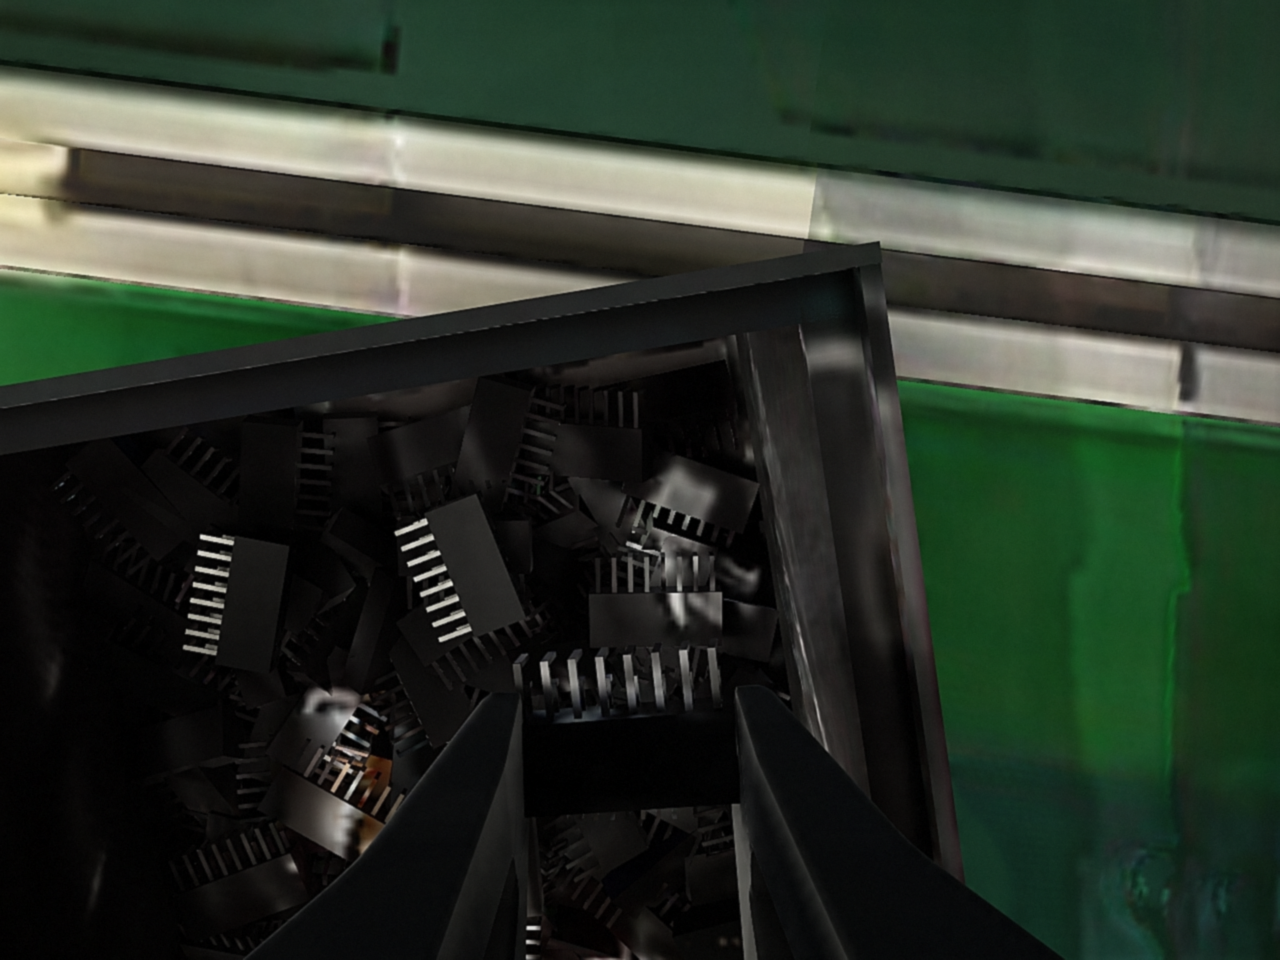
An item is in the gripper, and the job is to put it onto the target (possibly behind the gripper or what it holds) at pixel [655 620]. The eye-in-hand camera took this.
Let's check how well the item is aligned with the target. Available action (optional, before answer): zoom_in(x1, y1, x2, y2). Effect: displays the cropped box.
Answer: zoom_in(410, 440, 870, 900)
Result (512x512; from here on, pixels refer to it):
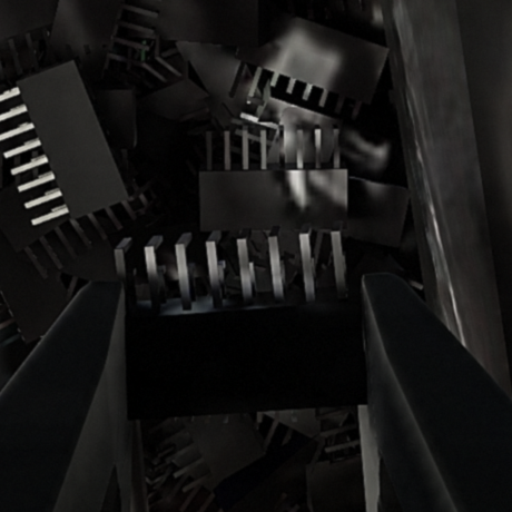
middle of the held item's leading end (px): [241, 310]
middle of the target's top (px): [273, 200]
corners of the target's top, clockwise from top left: [198, 171], [347, 168], [348, 229], [200, 232]
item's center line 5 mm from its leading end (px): [233, 328]
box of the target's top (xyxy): [198, 168, 348, 232]
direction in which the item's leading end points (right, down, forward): [0.11, -0.09, 0.99]
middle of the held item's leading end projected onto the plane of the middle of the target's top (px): [248, 138]
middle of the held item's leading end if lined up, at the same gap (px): [283, 411]
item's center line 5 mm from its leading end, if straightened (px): [240, 330]
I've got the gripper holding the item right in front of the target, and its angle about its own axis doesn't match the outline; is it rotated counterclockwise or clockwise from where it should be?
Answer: It's rotated 5.3° counterclockwise from where it should be.
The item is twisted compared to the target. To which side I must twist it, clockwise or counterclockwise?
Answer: Clockwise
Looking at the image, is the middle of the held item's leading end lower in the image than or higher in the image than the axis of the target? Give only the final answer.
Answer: higher
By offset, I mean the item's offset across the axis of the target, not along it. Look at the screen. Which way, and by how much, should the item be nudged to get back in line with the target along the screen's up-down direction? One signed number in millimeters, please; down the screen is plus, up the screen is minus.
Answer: +9 mm
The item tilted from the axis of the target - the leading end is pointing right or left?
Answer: right
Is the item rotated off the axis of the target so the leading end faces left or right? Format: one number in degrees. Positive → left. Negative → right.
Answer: -6.1
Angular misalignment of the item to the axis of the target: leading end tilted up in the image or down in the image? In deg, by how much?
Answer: down, 2.0°
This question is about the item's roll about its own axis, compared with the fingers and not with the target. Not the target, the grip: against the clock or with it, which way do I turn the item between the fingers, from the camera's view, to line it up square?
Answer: with
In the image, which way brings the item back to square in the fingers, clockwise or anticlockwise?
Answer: clockwise
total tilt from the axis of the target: 6.4°
